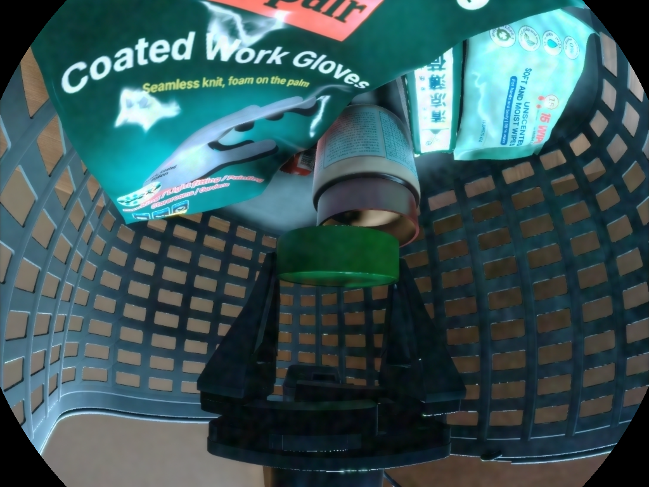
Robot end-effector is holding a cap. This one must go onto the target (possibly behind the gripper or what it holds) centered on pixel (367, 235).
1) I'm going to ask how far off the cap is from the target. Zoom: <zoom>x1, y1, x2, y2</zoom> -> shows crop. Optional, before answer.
<zoom>200, 100, 480, 380</zoom>
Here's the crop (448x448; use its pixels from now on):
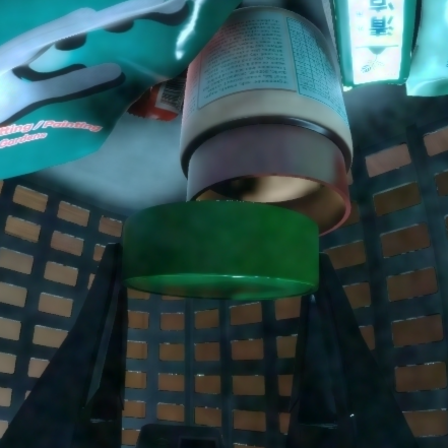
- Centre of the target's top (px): [268, 216]
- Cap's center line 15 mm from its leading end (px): [220, 274]
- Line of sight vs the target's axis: 65°
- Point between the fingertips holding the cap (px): [219, 253]
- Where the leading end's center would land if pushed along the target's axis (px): [221, 214]
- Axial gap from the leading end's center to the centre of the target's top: 7 mm
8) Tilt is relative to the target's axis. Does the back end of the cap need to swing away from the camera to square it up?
No
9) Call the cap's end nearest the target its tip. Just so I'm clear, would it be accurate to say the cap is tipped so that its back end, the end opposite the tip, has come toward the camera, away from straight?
No
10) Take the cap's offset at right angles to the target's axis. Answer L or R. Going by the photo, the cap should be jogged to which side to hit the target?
R
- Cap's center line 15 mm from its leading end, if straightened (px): [220, 273]
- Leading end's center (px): [221, 232]
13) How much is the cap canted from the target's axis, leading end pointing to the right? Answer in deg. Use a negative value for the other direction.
1
